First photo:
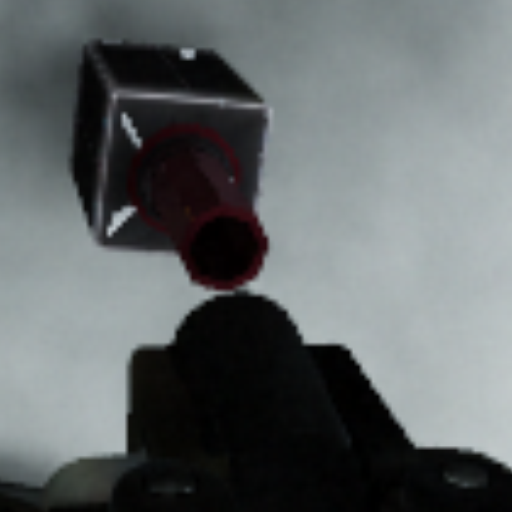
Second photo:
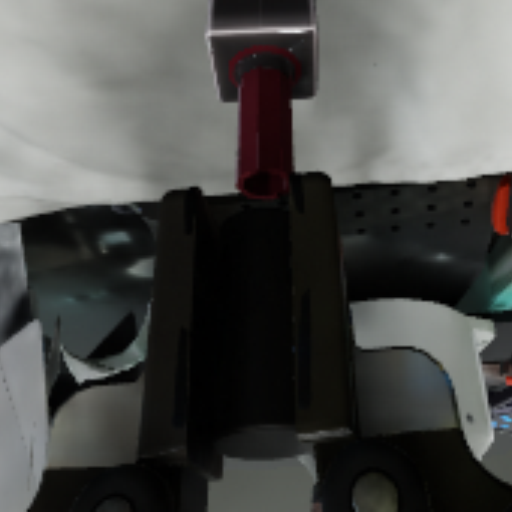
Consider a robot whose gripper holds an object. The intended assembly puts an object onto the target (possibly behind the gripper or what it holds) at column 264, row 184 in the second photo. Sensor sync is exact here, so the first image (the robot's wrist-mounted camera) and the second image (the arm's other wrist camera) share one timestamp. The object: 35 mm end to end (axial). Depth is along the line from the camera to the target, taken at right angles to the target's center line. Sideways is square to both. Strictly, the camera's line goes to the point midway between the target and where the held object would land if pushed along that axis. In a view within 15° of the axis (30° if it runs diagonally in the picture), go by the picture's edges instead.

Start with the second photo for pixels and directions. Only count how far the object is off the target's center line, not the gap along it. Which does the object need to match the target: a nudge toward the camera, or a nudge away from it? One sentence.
It needs a nudge away from the camera.
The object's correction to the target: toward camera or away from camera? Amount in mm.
Away from camera, 8.4 mm.
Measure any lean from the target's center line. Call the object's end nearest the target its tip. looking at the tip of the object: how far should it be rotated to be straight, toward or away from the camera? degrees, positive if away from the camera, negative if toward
-3.6°
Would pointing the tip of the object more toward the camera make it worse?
No
